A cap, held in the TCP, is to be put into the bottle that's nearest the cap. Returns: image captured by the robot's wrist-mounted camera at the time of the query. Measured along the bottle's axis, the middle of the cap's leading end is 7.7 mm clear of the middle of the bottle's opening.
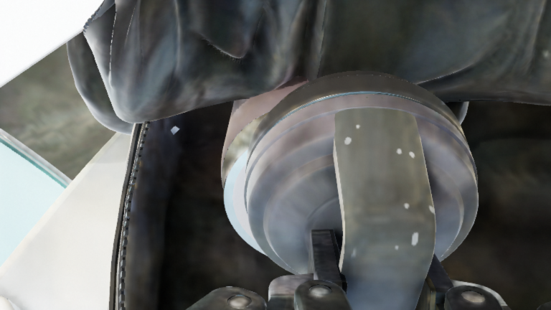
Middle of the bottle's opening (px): (316, 203)
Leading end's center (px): (352, 151)
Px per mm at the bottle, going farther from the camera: 1.8
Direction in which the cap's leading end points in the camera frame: [0.02, -0.65, 0.76]
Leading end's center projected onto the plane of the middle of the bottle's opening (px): (351, 139)
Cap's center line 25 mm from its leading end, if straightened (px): (356, 196)
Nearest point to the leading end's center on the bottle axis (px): (316, 216)
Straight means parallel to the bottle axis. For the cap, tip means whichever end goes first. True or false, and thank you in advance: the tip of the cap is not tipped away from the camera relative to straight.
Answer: True
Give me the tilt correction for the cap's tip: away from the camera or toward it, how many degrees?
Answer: Away from the camera, 4.2°
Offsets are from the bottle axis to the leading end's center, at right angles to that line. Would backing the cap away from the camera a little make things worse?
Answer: No
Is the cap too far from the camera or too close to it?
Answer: Too close to the camera, by 31.7 mm.
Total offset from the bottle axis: 35.0 mm
